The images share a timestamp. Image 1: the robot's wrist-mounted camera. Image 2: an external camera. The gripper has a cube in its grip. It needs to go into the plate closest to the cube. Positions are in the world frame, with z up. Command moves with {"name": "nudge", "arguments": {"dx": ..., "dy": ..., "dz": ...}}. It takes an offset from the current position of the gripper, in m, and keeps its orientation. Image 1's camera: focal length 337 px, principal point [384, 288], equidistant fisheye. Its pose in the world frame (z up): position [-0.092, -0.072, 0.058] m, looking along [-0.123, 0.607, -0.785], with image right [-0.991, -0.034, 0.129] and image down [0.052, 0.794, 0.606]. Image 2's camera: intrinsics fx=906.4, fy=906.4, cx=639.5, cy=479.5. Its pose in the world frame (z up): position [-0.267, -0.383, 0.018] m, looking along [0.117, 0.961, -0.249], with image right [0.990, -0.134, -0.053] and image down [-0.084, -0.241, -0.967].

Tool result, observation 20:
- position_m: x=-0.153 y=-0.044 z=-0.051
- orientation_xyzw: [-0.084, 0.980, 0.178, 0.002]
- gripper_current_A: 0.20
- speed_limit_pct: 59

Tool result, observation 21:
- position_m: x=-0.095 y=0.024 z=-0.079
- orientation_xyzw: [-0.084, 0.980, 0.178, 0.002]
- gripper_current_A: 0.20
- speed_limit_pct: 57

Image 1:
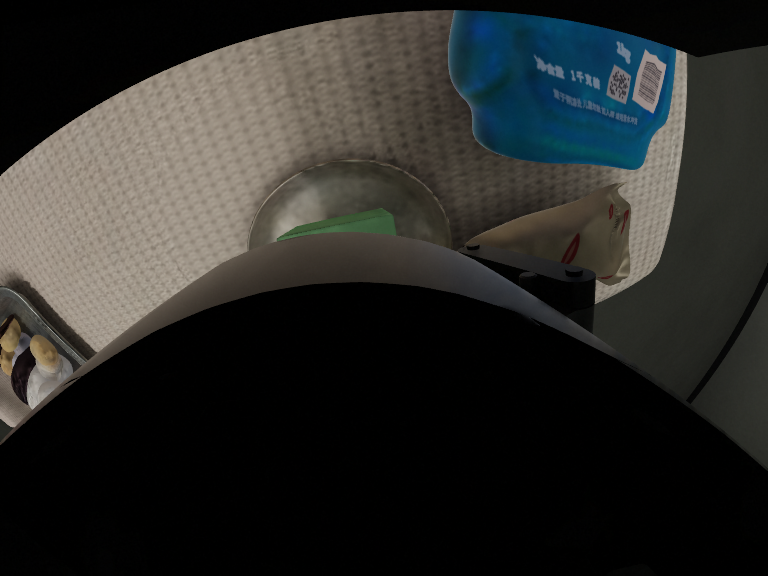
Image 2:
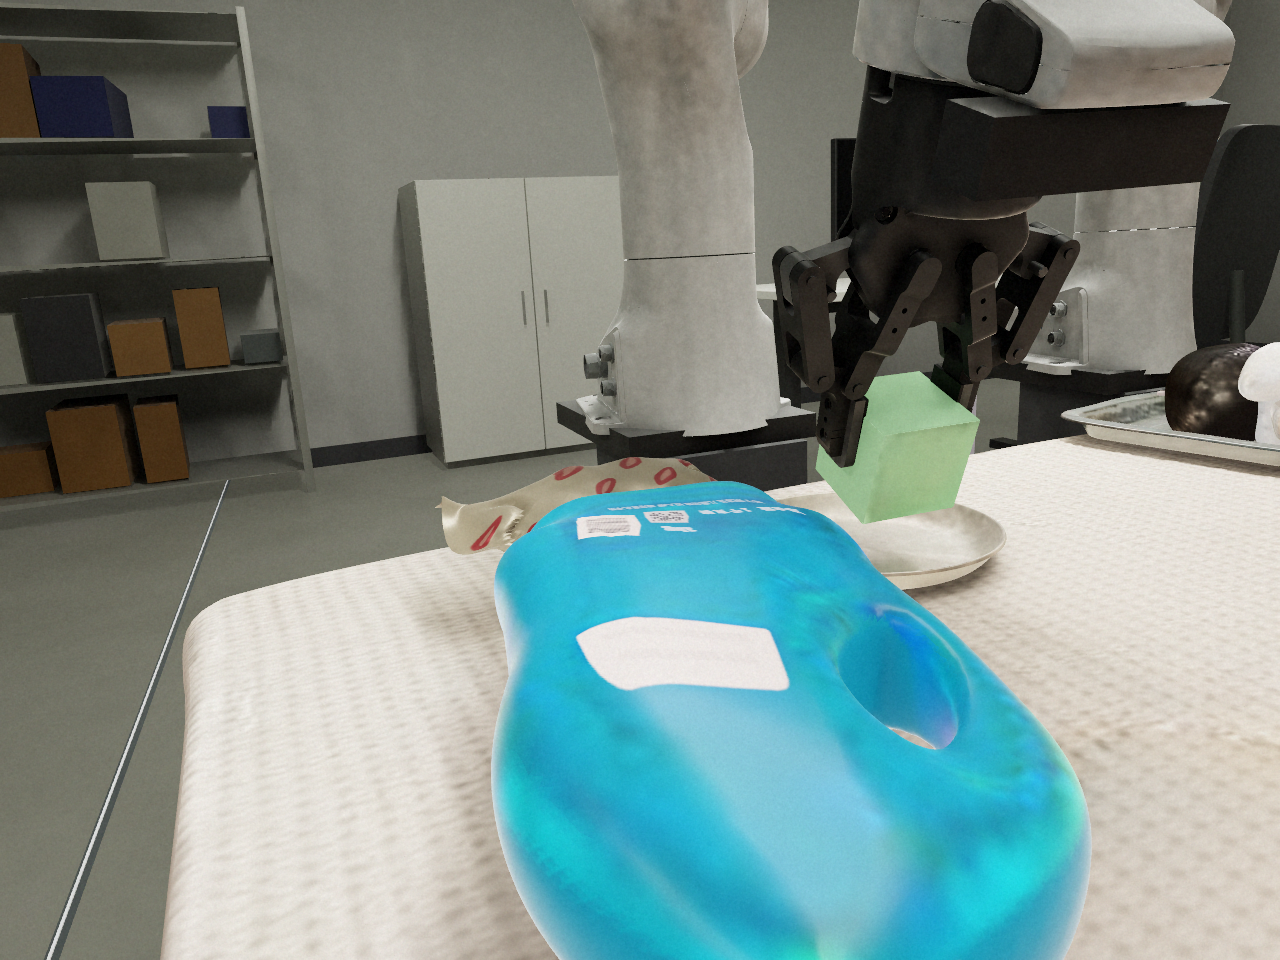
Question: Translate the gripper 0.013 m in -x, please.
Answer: {"name": "nudge", "arguments": {"dx": -0.013, "dy": 0.000, "dz": 0.000}}
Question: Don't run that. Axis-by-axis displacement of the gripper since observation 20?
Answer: x=0.058 y=0.068 z=-0.028
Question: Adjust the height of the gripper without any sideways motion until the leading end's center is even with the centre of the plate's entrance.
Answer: {"name": "nudge", "arguments": {"dx": 0.000, "dy": 0.000, "dz": -0.025}}
